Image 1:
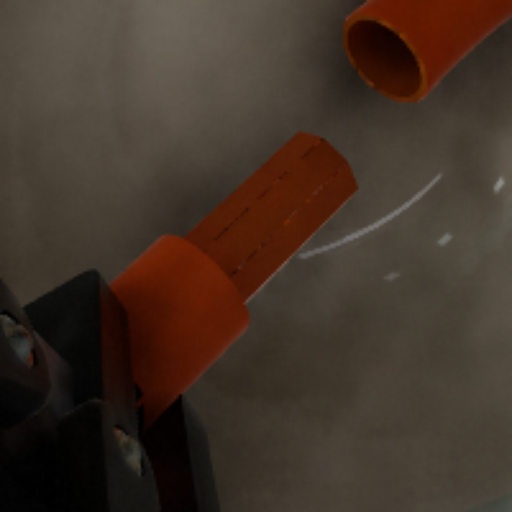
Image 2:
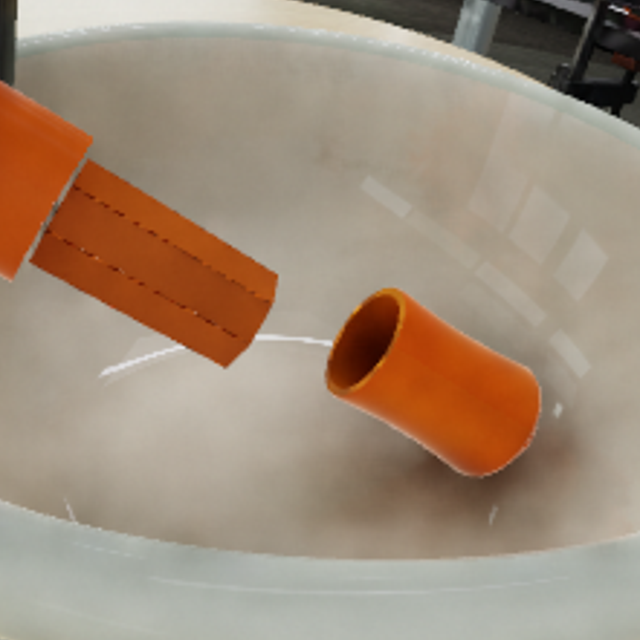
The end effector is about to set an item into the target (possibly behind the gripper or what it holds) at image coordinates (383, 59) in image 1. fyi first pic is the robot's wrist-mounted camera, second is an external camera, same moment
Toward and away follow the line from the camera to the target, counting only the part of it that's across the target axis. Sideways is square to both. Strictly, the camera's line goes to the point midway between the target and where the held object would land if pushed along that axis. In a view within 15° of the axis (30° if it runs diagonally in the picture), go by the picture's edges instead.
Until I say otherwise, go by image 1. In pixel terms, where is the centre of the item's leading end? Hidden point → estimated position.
(324, 165)
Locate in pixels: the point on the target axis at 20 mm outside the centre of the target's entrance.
(301, 134)
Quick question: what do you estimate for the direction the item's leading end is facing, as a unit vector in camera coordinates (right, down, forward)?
[0.64, -0.57, 0.51]
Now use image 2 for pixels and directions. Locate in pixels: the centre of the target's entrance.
(363, 340)
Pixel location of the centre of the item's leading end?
(245, 319)
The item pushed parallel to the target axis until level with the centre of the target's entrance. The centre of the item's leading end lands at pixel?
(360, 383)
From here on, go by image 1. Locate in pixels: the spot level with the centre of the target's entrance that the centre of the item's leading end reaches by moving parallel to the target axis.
(395, 97)
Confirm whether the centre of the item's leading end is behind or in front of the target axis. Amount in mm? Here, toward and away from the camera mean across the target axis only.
5.1 mm behind
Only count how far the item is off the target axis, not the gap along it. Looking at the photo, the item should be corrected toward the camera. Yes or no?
Yes
